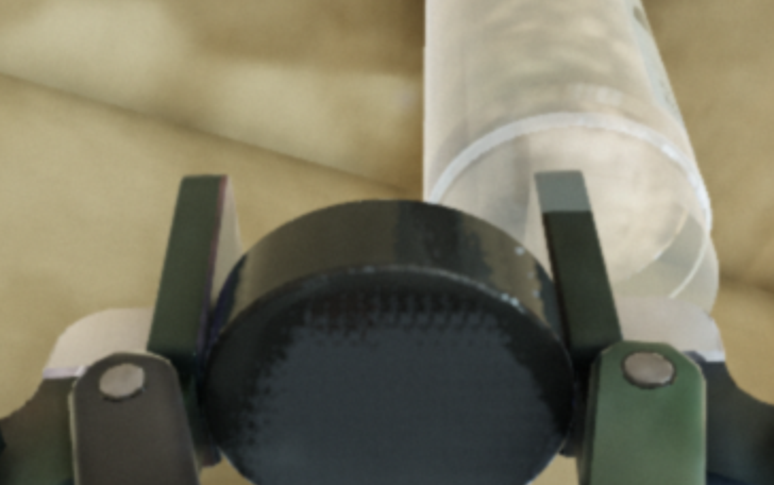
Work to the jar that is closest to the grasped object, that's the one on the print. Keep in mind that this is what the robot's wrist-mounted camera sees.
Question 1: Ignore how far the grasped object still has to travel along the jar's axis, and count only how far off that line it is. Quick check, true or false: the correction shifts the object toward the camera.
False
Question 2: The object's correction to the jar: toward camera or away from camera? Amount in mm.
Away from camera, 7.1 mm.
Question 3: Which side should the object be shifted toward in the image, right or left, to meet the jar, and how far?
Right, 25.0 mm
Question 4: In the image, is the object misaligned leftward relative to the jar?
Yes
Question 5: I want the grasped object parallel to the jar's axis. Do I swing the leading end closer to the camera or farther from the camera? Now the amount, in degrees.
closer, 1°
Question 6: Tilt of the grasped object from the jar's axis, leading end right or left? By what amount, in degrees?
left, 1°
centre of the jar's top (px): [574, 292]
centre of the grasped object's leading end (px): [388, 337]
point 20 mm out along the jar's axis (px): [594, 401]
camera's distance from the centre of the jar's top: 15.5 cm
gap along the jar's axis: 13.8 mm
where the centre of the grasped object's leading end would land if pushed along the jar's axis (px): [390, 266]
